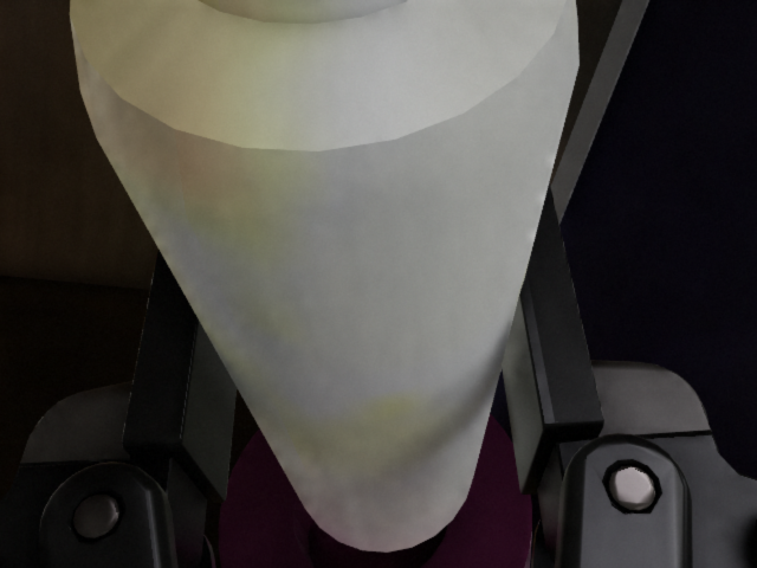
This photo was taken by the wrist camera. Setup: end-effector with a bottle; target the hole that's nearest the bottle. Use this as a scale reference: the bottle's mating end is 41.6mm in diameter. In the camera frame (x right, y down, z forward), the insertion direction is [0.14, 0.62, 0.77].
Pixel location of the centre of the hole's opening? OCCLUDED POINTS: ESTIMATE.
(371, 505)
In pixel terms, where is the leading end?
(384, 459)
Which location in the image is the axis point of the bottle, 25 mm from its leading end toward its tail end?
(380, 423)
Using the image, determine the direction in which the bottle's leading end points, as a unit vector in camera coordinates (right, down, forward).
[0.04, 0.50, 0.87]
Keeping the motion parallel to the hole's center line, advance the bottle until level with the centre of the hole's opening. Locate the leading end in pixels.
(401, 511)
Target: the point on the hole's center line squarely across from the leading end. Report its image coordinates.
(350, 452)
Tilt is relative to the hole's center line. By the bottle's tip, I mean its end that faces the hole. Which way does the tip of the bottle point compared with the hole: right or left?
Left
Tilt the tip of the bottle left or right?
Right
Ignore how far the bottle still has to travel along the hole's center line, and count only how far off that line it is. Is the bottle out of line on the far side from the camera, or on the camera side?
On the camera side, 5 mm.
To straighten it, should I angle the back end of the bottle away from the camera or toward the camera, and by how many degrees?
Away from the camera, 10 degrees
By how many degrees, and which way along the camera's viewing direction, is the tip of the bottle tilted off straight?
10° away from the camera
